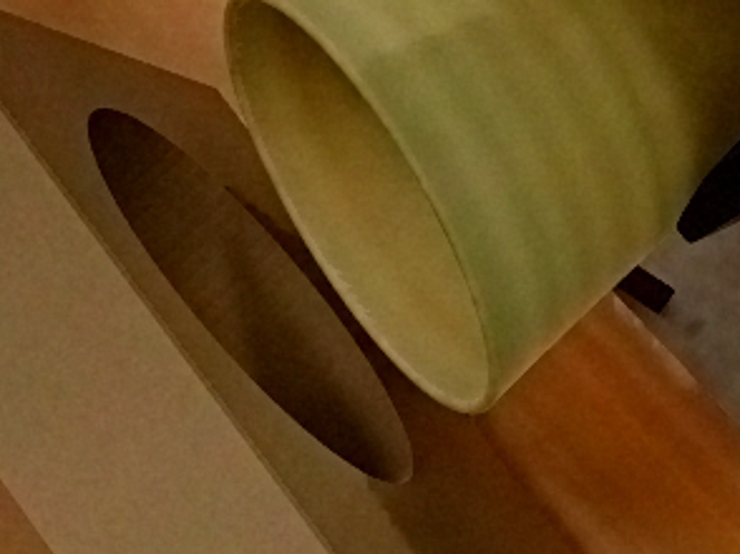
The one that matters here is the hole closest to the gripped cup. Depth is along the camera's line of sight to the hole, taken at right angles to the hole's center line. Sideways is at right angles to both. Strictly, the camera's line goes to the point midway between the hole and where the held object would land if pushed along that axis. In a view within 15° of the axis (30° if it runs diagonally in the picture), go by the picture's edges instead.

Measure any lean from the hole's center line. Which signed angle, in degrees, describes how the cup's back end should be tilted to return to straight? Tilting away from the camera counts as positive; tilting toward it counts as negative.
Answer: -26°
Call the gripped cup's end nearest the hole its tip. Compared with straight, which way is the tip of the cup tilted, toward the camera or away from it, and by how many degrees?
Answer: Toward the camera, 26°
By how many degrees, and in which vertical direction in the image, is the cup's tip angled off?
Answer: 9° up
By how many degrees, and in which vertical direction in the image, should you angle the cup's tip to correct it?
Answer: 9° down
